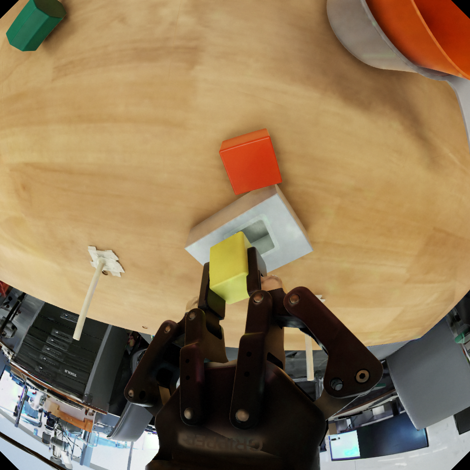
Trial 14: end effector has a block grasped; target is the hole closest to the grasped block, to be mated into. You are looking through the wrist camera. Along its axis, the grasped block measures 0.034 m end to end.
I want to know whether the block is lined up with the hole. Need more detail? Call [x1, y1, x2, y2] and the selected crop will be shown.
[160, 160, 310, 310]
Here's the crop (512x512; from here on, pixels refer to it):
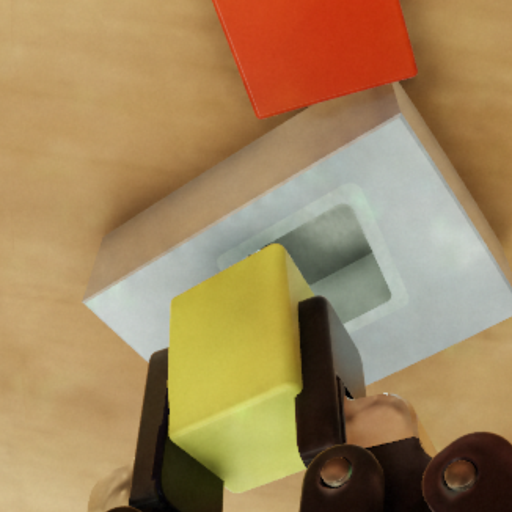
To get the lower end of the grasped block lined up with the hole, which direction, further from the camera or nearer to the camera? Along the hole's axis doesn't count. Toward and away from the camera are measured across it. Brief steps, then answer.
Leading end at (252, 308), hole at (316, 280)
Gap along the axis ≈ 10.6 mm
Pushed straight in, it lands at (253, 277)
Its miss has a component of 3.5 px nearer to the camera
Scale that way ≈ 3.44 px/mm
Offset = 3.5 / 3.44 = 1.0 mm
Final answer: further
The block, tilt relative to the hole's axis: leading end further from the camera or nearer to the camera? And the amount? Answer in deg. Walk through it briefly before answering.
Leading end at (252, 308)
30 mm back along its center line: (260, 428)
If it were straight, that would be at (246, 413)
The difference has a component of 16.5 px further from the camera
At about 3.41 px/mm, that's 16.5 / 3.41 = 4.8 mm
Its rear end leans asin(4.8 / 30) = 9° that way, so its leading end points nearer to the camera
Final answer: nearer, 9°
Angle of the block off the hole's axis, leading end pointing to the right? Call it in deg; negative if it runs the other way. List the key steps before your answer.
Leading end at (252, 308)
30 mm back along its center line: (260, 428)
If it were straight, that would be at (246, 413)
The difference has a component of 12.7 px to the right
At about 5.3 px/mm, that's 12.7 / 5.3 = 2.4 mm
Its rear end leans asin(2.4 / 30) = 5° that way, so its leading end points to the left
Final answer: -5
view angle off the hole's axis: 39°
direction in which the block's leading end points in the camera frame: [-0.05, -0.72, 0.69]
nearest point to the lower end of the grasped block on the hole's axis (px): (317, 311)
